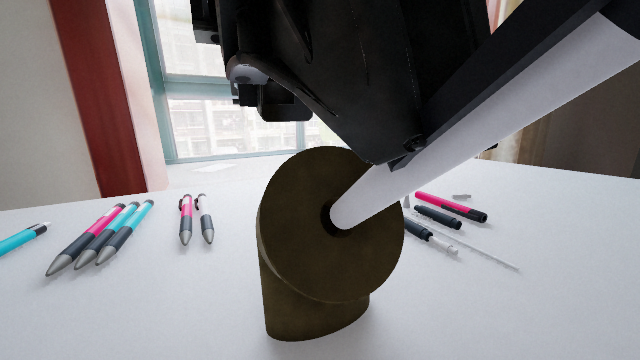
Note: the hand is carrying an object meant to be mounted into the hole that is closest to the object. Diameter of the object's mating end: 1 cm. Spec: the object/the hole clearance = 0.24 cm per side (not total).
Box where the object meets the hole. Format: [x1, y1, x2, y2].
[300, 150, 420, 270]
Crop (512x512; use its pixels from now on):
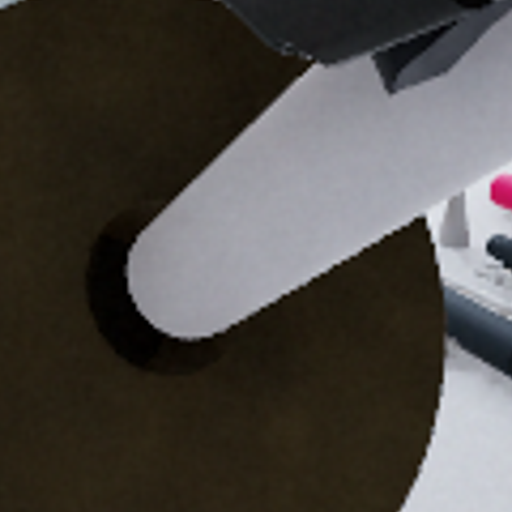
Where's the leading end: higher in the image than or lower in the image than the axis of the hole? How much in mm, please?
0 mm
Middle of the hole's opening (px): [170, 285]
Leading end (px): [183, 278]
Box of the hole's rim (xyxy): [86, 198, 249, 376]
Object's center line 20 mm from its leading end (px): [299, 189]
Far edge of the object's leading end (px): [236, 261]
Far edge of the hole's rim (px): [245, 260]
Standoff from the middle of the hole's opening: 3 mm
